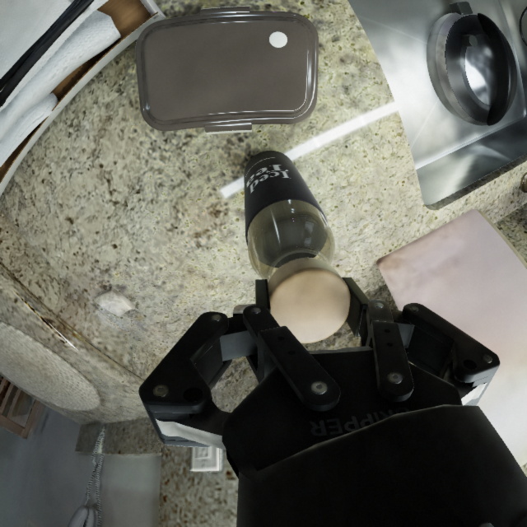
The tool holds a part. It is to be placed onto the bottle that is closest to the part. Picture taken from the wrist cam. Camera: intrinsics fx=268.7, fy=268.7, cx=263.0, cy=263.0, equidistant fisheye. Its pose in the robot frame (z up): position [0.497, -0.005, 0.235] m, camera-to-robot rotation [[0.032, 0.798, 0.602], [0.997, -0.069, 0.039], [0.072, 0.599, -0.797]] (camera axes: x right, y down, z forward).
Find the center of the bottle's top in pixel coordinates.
(298, 274)

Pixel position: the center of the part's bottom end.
(304, 293)

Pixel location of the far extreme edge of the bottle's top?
(304, 295)

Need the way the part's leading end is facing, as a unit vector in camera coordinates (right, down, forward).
[-0.04, -0.34, 0.94]

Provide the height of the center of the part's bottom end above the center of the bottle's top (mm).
15.9

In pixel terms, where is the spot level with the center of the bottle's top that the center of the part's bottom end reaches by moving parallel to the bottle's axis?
(299, 277)

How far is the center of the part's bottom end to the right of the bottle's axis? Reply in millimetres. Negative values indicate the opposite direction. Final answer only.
0.0

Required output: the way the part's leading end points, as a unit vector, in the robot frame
[0.29, 0.02, -0.96]

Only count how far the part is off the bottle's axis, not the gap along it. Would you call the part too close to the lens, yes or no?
No

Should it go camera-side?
Yes.

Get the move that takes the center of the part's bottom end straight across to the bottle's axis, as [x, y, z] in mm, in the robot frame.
[-2.5, -0.7, 0.0]

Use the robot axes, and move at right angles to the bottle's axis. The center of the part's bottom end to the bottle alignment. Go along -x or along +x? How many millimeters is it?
2.5 mm -x

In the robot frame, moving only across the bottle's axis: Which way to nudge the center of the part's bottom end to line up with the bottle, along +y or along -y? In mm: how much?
0.7 mm -y

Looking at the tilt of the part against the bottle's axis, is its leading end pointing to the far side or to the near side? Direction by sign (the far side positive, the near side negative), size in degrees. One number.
+17

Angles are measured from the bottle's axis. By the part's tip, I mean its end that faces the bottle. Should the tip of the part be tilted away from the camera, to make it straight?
No

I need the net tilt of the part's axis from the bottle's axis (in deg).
17
